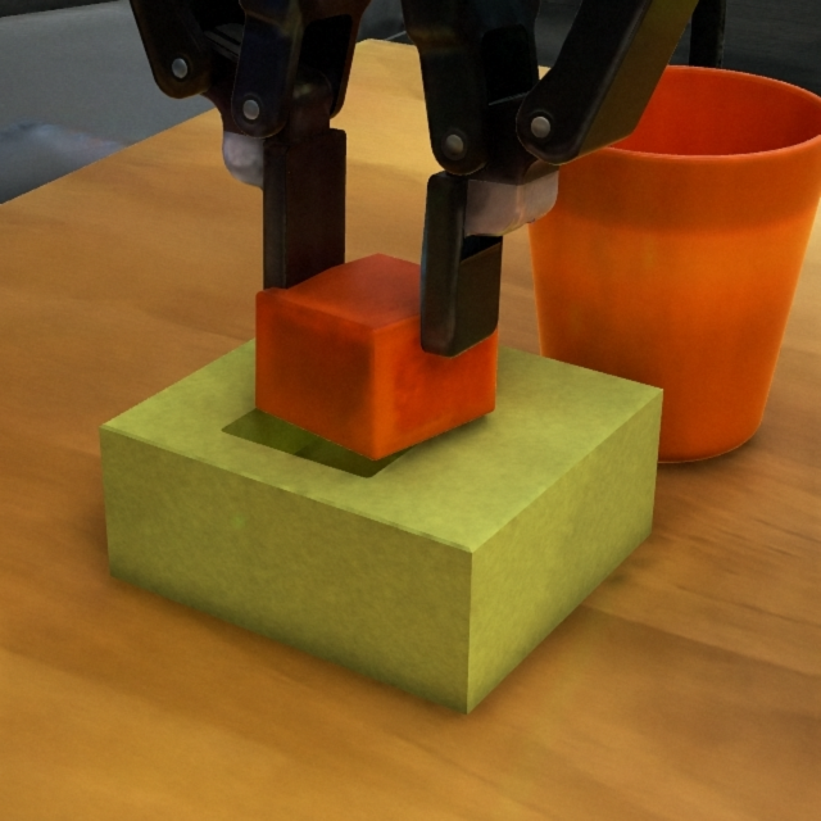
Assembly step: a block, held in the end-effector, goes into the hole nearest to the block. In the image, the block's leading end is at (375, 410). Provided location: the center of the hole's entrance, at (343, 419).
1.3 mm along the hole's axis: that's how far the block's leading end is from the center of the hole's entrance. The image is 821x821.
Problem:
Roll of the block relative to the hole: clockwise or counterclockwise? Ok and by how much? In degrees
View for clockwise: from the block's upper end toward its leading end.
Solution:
clockwise, 12°

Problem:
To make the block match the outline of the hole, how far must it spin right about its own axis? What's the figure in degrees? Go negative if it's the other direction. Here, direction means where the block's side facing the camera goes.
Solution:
12

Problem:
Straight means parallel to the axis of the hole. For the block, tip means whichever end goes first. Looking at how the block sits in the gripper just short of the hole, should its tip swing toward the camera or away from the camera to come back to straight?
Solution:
Its tip should swing 3° away from the camera.

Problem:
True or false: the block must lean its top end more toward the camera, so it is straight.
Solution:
True

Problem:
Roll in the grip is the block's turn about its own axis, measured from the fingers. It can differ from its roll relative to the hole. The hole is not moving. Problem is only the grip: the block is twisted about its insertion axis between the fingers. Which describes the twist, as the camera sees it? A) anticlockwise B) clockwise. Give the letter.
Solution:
B

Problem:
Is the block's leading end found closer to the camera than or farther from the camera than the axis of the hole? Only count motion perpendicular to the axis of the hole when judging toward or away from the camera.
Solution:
farther

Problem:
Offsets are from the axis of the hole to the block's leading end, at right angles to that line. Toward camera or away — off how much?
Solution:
1.8 mm away from the camera.

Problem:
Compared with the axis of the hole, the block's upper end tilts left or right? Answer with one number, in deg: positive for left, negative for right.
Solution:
0

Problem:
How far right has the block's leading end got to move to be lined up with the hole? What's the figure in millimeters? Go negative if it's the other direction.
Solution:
-6.7

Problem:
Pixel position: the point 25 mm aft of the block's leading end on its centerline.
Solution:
(375, 301)

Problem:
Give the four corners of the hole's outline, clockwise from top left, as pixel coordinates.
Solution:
(218, 430), (321, 367), (465, 409), (369, 479)

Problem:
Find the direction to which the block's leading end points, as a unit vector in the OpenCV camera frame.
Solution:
[-0.01, 0.91, 0.41]

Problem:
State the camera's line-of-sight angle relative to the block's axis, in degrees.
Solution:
66°

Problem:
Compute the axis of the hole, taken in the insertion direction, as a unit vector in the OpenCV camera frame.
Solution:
[-0.01, 0.89, 0.45]

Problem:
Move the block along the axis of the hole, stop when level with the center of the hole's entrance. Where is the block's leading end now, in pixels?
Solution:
(375, 416)

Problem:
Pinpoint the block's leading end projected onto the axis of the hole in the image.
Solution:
(343, 414)
